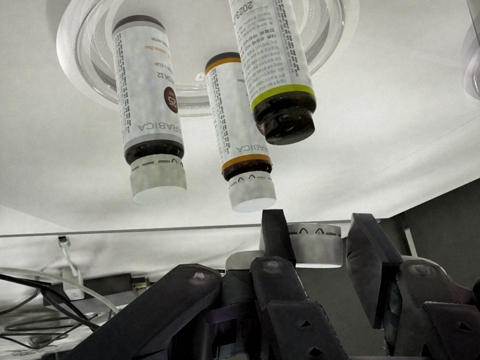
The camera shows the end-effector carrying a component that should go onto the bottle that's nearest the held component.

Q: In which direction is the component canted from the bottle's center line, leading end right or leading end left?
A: Right
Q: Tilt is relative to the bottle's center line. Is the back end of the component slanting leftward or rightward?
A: It slants leftward.
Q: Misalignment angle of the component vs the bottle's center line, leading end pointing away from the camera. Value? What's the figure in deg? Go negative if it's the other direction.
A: -4.3
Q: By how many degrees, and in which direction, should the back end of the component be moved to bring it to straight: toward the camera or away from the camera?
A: 4.3°, toward the camera
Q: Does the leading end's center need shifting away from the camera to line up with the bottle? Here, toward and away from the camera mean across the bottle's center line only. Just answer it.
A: No
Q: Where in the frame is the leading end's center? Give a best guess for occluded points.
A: (310, 227)
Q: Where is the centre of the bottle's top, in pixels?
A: (290, 134)
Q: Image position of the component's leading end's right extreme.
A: (340, 227)
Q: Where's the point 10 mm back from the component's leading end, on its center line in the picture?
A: (310, 255)
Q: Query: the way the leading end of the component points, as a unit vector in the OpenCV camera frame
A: [0.03, -0.97, 0.22]
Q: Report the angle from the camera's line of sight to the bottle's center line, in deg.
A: 67.0°
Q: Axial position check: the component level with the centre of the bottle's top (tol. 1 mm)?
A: No
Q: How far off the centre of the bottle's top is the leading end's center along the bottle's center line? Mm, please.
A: 33.6 mm
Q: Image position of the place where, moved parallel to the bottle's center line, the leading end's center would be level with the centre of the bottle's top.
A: (290, 140)
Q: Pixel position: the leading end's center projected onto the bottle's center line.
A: (310, 223)
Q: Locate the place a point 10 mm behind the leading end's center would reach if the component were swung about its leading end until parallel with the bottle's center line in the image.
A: (317, 254)
